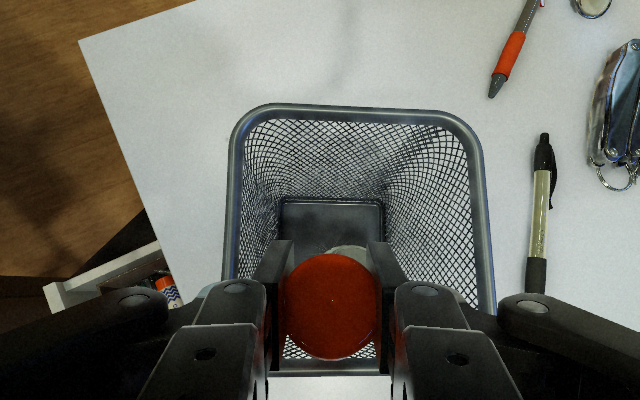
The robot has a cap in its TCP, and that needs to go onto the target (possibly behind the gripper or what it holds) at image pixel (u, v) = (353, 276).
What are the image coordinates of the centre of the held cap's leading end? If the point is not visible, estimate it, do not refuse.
[330, 314]
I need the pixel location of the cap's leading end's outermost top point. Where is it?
[330, 271]
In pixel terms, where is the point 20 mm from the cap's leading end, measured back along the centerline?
[330, 305]
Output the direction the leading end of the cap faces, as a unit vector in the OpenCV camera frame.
[0.02, 0.39, 0.92]
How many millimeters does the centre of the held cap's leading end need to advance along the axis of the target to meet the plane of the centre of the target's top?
Unclear when looking along the axis: about 15 to 31 mm. A side view would settle it.
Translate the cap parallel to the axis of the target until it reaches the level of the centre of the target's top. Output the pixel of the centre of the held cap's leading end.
[324, 309]
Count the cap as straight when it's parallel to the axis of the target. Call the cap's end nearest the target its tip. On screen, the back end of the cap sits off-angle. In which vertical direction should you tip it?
Down
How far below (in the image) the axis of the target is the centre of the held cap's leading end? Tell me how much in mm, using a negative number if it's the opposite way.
11.7
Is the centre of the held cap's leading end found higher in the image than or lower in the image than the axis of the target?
lower
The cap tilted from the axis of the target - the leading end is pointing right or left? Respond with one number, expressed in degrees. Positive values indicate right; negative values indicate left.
5
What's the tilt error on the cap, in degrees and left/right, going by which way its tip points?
5° right
